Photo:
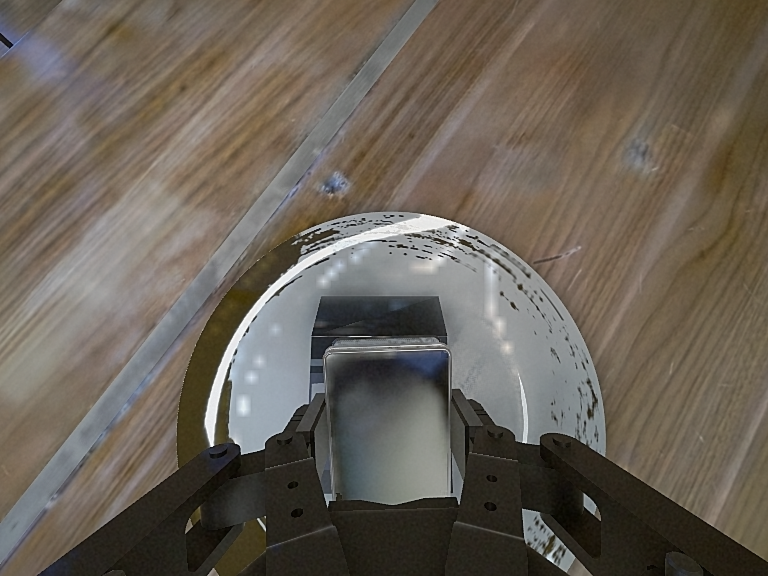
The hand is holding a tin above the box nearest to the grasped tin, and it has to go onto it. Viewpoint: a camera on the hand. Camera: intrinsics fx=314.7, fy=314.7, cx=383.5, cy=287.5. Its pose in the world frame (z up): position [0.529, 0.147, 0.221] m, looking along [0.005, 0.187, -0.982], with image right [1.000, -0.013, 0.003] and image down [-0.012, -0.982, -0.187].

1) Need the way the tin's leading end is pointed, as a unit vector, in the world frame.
[0.00, 0.37, -0.93]

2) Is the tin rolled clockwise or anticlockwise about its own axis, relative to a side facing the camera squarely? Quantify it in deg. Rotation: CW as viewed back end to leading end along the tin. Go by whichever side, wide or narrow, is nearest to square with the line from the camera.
1° clockwise

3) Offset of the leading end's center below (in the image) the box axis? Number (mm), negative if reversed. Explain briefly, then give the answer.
Leading end at (388, 407), box at (379, 410)
Gap along the axis ≈ 20.9 mm
Pushed straight on, it lands at (387, 400)
Its miss has a component of 10.1 px toward the top of the picture
Scale that way ≈ 1.92 px/mm
Offset = 10.1 / 1.92 = 5.3 mm
So: -5.3

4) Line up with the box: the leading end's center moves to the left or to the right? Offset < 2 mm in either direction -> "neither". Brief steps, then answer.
Leading end at (388, 407), box at (379, 410)
Gap along the axis ≈ 20.9 mm
Pushed straight on, it lands at (387, 400)
Its miss has a component of 8.6 px to the right
Scale that way ≈ 1.83 px/mm
Offset = 8.6 / 1.83 = 4.7 mm
So: left

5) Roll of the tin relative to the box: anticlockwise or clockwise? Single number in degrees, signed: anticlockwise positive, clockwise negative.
2

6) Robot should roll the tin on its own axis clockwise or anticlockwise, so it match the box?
clockwise

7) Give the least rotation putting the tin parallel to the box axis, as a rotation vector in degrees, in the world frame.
[-21, 0, 0]

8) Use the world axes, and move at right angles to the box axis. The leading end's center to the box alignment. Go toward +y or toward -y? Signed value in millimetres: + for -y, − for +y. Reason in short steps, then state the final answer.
Move to the right ≈ -4.7 mm, along [1.00, -0.01, 0.00]
Move toward the bottom of the picture ≈ 5.3 mm, along [-0.01, -1.00, 0.00]
y: -4.7 × -0.01 + 5.3 × -1.0 = -5.3 mm
So: 5.3

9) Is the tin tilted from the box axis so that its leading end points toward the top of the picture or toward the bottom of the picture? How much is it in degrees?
21° up
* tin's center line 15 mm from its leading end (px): (389, 426)
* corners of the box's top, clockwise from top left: (310, 333), (447, 333), (454, 494), (303, 495)
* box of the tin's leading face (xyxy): [332, 333, 440, 475]
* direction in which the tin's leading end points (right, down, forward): [-0.01, -0.19, 0.98]
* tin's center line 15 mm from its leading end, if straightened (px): (389, 413)
